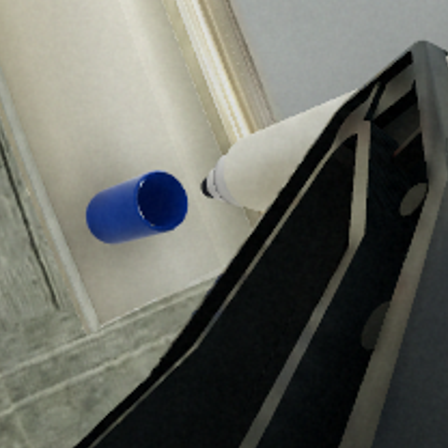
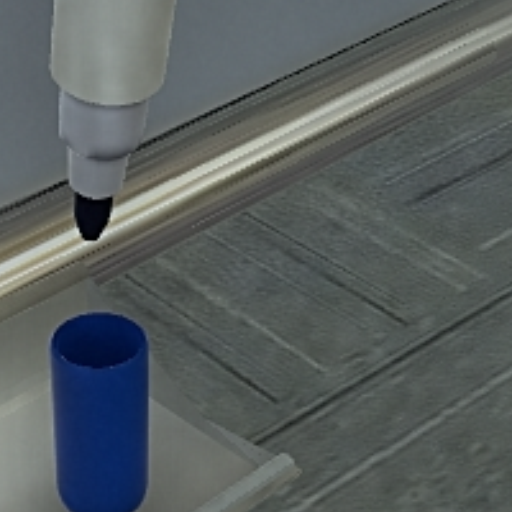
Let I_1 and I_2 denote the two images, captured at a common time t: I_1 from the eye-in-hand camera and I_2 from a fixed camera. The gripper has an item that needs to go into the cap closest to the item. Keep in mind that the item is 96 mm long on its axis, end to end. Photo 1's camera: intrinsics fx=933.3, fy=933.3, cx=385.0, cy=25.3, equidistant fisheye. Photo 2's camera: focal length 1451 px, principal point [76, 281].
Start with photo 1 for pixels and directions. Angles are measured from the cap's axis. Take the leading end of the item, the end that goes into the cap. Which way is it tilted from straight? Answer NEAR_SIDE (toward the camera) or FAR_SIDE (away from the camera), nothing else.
FAR_SIDE

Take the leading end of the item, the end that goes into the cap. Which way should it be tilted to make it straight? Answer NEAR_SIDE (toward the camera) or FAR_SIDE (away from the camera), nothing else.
NEAR_SIDE

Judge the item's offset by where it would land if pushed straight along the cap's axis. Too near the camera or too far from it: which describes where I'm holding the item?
Too far from it.

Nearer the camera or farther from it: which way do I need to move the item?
Nearer the camera.
